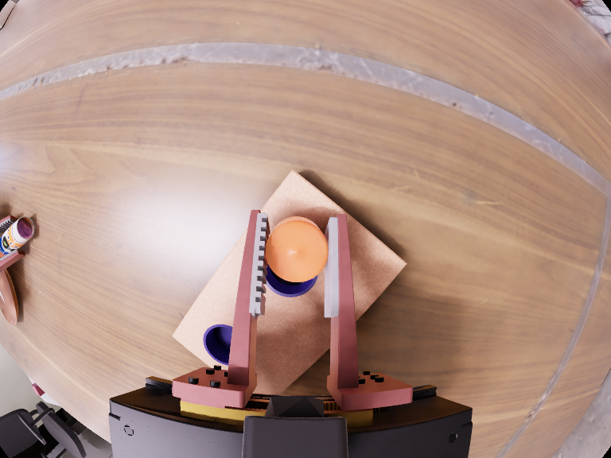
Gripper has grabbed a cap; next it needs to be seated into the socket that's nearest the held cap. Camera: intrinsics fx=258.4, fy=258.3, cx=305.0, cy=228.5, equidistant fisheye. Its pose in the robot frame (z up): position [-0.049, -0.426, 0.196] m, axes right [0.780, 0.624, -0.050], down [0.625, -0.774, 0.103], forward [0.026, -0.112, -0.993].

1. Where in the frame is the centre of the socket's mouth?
(289, 270)
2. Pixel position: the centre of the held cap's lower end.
(296, 243)
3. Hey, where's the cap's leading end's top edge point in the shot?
(296, 216)
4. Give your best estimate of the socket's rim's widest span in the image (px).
52 px
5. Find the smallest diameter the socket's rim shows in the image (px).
49 px
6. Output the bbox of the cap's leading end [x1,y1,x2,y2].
[269, 216, 323, 269]
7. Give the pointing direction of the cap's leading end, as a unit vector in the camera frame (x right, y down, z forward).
[-0.04, -0.10, 0.99]
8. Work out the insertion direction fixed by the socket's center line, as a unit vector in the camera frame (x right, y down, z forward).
[0.05, -0.10, 0.99]
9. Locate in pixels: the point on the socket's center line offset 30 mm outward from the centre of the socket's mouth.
(281, 288)
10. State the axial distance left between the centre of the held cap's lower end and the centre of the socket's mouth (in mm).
5 mm
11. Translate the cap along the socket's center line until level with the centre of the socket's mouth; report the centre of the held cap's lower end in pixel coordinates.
(297, 241)
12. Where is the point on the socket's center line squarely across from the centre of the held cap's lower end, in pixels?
(288, 272)
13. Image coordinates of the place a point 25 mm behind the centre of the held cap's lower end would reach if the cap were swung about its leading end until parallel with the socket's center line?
(291, 252)
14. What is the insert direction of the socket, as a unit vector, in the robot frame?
[0.00, 0.00, -1.00]
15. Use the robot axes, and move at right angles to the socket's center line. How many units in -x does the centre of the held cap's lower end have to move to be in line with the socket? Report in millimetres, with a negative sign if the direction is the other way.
-6
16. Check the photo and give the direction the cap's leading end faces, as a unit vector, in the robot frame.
[-0.07, -0.06, -1.00]
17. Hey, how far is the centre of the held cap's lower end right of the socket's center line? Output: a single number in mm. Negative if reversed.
4
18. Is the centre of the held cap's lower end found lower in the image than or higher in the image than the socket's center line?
higher
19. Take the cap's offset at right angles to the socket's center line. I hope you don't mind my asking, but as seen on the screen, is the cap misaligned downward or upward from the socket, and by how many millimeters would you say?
Upward, 16 mm
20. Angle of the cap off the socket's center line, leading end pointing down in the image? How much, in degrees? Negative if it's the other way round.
0
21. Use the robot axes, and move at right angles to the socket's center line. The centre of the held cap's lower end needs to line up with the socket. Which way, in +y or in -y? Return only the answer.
-y
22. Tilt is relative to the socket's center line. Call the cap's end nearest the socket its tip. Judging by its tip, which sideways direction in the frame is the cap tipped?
Left
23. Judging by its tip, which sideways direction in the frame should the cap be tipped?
Right
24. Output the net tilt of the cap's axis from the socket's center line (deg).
5 degrees
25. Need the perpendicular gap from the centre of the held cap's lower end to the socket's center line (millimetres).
16 mm
